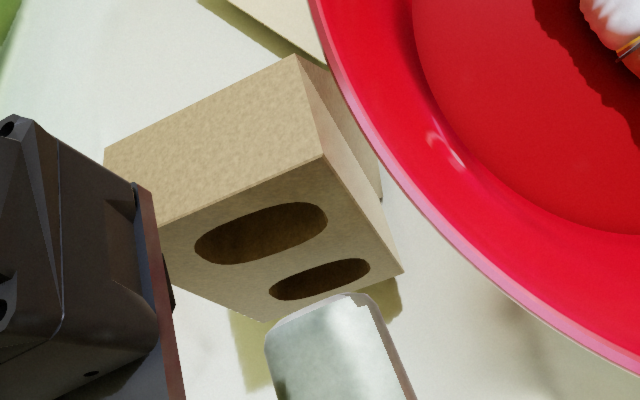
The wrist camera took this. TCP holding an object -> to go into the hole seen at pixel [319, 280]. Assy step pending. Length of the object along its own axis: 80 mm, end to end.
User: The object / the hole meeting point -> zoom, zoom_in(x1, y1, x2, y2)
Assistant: zoom_in(190, 100, 490, 400)
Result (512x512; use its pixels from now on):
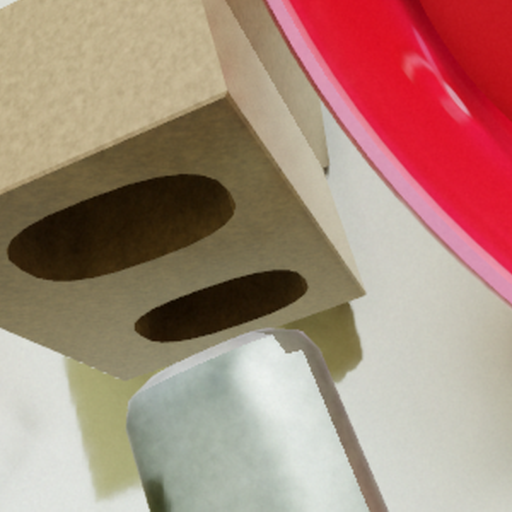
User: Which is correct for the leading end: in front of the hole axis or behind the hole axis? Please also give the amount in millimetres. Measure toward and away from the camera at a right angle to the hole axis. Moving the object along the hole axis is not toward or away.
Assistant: In front, 20.0 mm
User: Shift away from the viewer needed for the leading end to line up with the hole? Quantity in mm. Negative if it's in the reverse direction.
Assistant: 20.0
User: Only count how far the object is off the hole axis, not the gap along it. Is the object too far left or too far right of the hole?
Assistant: left
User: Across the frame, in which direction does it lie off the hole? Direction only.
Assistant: left
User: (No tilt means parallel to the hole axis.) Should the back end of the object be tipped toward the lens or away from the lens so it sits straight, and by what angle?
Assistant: Toward the lens, 7.7°
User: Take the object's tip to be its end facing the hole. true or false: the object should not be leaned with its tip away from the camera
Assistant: false
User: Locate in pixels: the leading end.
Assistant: (212, 356)
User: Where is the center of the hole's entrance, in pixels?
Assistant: (221, 308)
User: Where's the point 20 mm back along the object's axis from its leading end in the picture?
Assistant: (244, 445)
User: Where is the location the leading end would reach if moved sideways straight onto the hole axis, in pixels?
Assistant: (237, 377)
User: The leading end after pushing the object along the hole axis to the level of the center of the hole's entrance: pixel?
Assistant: (196, 281)
